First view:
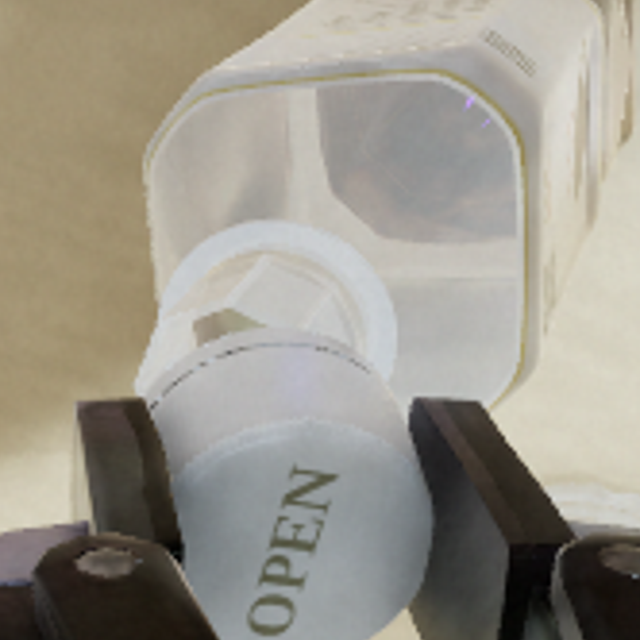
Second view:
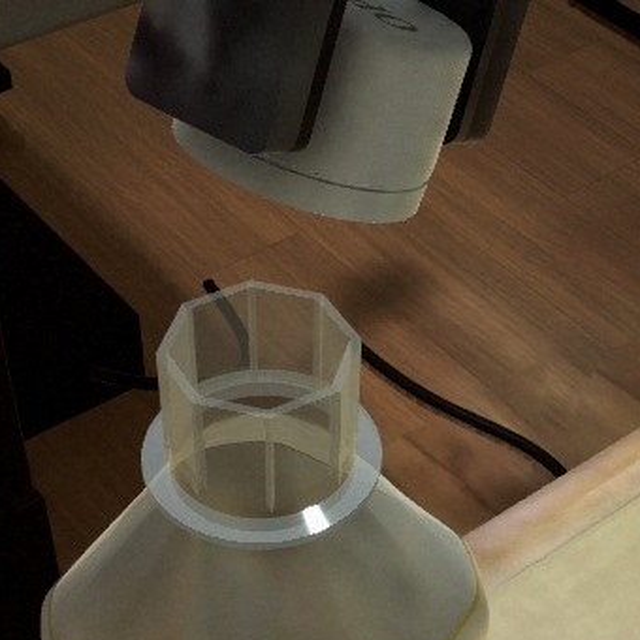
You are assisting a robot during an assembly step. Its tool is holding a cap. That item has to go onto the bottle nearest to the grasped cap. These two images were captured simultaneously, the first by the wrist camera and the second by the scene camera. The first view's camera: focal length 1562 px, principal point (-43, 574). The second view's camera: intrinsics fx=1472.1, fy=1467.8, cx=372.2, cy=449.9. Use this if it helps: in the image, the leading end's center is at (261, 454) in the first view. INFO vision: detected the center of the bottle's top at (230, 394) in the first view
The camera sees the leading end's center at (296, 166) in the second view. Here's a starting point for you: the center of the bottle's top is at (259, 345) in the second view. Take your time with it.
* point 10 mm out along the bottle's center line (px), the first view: (206, 425)
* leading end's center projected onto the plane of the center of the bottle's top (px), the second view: (297, 298)
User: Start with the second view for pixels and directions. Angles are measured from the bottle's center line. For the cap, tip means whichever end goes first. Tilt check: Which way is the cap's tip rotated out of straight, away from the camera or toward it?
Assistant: The tip is rotated 16° toward the camera.
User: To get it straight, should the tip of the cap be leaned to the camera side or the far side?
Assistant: Lean it 16° to the far side.
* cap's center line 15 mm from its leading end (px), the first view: (282, 521)
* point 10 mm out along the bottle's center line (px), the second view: (258, 284)
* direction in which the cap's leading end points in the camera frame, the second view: [-0.33, 0.83, 0.46]
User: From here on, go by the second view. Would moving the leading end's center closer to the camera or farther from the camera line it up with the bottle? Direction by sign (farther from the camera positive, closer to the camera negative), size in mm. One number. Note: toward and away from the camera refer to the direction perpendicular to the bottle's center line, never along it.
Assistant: -9
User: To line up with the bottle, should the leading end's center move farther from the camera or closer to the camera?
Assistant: closer
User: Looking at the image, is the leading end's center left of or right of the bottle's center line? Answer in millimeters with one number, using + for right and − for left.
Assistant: 5
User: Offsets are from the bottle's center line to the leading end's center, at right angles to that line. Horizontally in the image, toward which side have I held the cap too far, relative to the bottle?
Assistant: The right.
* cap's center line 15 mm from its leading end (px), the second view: (336, 47)
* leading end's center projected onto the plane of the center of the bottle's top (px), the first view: (309, 385)
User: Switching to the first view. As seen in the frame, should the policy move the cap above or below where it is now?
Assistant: Below
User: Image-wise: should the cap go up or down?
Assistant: Down
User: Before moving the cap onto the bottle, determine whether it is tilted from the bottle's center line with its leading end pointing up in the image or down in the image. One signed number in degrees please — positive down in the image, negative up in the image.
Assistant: -1
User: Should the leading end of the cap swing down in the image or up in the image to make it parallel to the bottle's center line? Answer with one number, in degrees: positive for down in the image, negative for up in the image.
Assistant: 1
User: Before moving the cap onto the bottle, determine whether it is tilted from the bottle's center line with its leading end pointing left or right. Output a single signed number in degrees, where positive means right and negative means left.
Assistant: -24
